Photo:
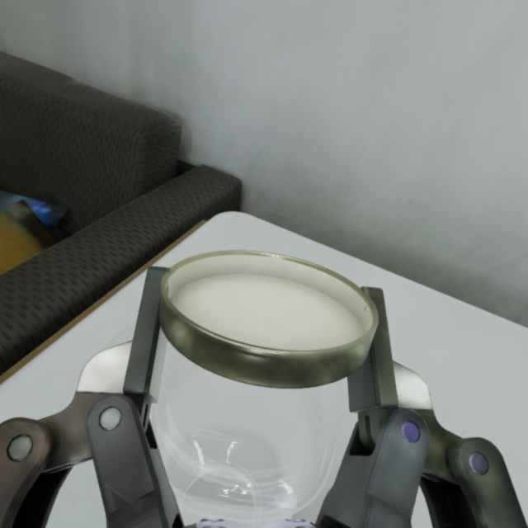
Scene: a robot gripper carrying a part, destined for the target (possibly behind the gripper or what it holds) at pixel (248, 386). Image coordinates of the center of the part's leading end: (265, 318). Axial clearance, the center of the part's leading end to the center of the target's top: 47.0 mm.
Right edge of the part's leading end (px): (367, 338)
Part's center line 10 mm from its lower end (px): (270, 290)
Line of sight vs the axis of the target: 31 degrees
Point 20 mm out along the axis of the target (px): (255, 358)
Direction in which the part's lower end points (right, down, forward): [-0.15, 0.92, 0.36]
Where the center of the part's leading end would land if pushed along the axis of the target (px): (246, 394)
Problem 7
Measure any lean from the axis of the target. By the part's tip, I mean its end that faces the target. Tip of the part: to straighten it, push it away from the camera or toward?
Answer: Away
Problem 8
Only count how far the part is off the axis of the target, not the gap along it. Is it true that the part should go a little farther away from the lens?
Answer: Yes
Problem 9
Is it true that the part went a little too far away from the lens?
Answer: No
